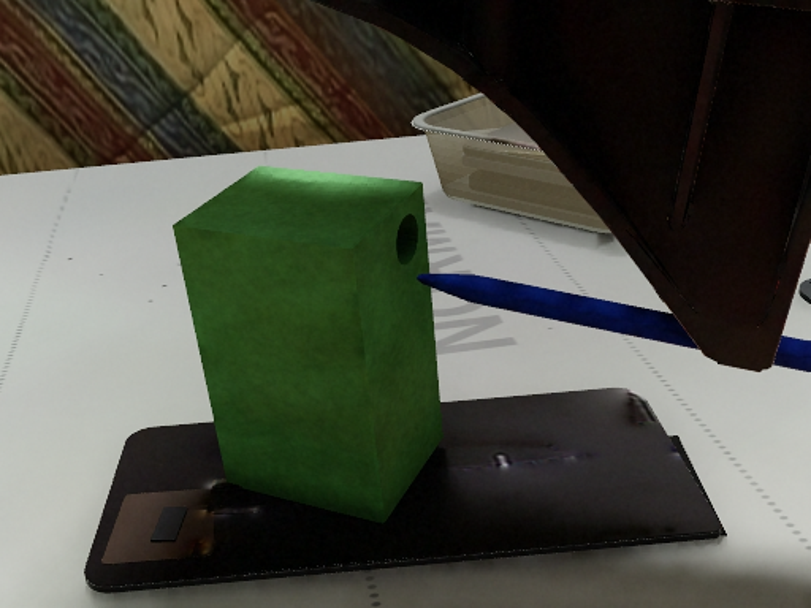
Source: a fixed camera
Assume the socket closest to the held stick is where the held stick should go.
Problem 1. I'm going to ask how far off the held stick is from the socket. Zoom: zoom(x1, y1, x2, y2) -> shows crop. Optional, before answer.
zoom(330, 130, 580, 380)
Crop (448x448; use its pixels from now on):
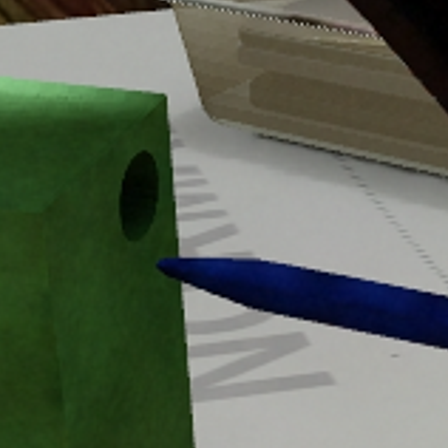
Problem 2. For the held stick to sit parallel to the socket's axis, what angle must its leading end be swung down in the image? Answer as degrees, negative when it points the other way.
3
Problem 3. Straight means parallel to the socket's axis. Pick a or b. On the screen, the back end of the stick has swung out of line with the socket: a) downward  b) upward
a
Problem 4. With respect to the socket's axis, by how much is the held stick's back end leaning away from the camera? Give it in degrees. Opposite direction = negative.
10
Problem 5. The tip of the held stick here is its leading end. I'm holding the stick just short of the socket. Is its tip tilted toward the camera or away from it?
Toward the camera.
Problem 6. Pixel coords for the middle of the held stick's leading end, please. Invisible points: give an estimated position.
(157, 264)
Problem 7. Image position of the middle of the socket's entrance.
(139, 196)
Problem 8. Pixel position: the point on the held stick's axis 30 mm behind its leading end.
(396, 312)
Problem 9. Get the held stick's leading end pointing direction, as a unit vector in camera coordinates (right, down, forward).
[-0.95, -0.20, 0.24]
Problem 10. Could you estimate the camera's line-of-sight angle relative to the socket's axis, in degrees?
66 degrees
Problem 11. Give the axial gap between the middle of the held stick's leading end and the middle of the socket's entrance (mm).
4 mm
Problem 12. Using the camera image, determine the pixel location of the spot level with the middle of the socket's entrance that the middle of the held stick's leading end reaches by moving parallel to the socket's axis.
(128, 260)
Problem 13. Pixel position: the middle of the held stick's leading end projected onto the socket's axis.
(168, 200)
